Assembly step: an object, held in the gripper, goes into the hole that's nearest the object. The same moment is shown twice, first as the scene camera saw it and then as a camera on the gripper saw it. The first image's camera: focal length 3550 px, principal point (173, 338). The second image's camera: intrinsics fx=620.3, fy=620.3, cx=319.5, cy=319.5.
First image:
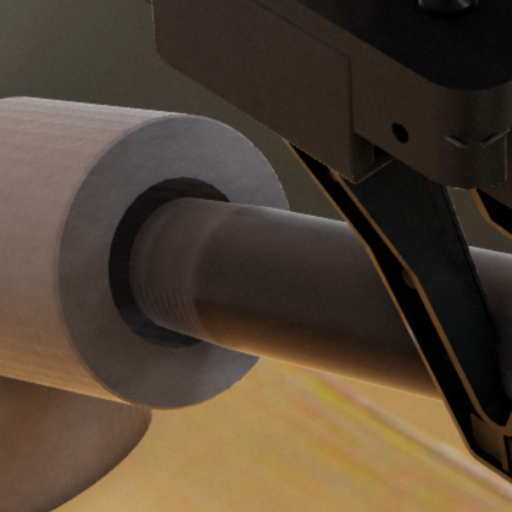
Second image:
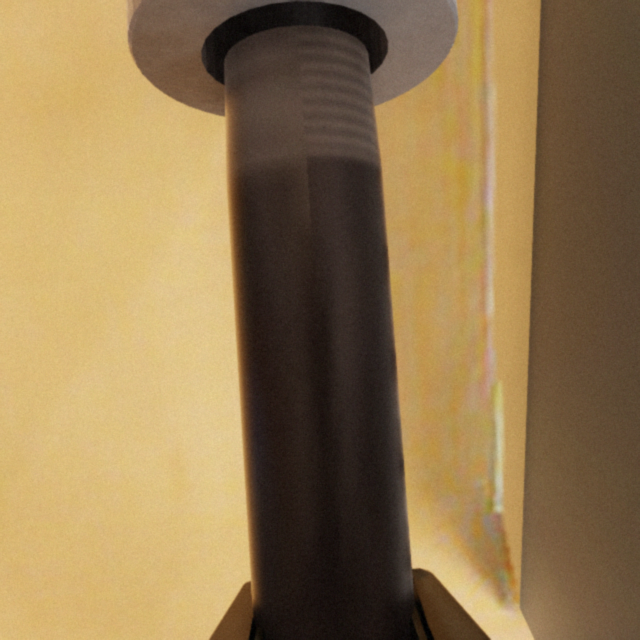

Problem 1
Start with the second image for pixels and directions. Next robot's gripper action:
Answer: Swing the object's rear end 2 degrees to the near side, pivoting on its leading end. Then push it straight in.

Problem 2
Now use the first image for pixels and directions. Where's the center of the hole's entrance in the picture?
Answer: (179, 263)

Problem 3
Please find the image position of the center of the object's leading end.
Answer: (183, 263)

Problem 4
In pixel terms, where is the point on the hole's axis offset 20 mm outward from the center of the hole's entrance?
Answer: (262, 276)

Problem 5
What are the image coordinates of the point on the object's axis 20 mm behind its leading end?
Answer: (267, 282)

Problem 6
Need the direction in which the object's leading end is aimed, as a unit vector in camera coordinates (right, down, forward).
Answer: [-0.59, -0.15, 0.79]

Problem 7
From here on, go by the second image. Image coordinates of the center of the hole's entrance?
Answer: (295, 57)

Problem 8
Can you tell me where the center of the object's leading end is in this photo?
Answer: (296, 63)

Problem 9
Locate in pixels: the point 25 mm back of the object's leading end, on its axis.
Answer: (309, 246)

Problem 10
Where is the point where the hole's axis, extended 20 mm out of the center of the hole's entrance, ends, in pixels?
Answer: (305, 201)

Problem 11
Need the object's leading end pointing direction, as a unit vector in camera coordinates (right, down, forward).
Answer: [-0.07, -1.00, 0.05]

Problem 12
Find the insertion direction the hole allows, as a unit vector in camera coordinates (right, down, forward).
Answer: [-0.07, -0.99, 0.09]

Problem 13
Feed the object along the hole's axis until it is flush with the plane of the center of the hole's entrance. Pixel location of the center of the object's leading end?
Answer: (296, 57)

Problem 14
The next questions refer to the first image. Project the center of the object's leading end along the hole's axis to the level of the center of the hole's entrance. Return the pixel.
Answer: (179, 263)
